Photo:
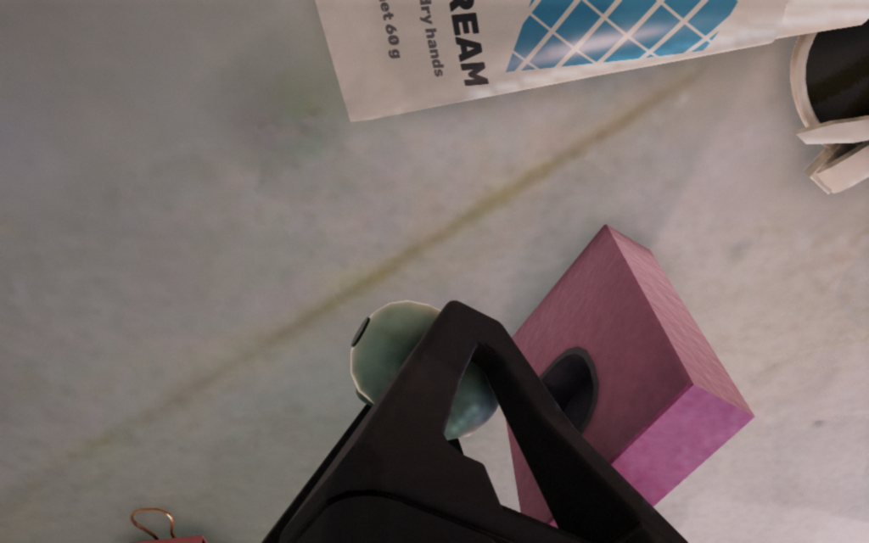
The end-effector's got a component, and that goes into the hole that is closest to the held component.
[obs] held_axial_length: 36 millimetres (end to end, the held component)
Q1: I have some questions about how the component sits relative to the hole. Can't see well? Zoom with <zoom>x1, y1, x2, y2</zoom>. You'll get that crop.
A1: <zoom>290, 173, 660, 543</zoom>
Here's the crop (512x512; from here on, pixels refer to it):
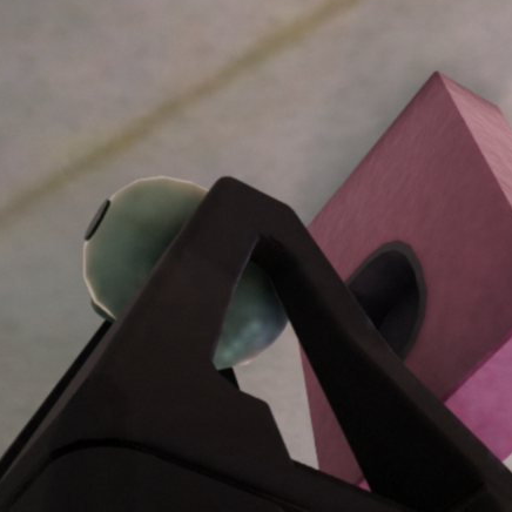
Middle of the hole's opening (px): (369, 321)
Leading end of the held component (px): (279, 323)
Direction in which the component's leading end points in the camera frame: [0.85, 0.51, 0.16]
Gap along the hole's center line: 22.5 mm
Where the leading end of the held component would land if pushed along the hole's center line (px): (385, 372)
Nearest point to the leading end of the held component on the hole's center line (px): (270, 274)
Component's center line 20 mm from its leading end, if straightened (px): (178, 276)
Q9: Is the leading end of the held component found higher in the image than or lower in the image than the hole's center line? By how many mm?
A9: 7.1 mm lower
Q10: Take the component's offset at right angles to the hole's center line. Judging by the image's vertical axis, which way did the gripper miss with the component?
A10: Down
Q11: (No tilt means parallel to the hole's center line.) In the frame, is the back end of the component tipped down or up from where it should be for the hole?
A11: up
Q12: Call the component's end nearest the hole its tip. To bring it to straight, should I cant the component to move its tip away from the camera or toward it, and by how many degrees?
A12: Tip away from the camera, 6°
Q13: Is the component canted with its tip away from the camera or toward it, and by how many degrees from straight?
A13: Tip toward the camera, 6°
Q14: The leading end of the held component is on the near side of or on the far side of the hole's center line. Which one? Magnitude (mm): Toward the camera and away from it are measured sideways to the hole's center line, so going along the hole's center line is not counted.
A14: 11.7 mm to the near side
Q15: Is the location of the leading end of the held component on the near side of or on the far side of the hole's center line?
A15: Near side
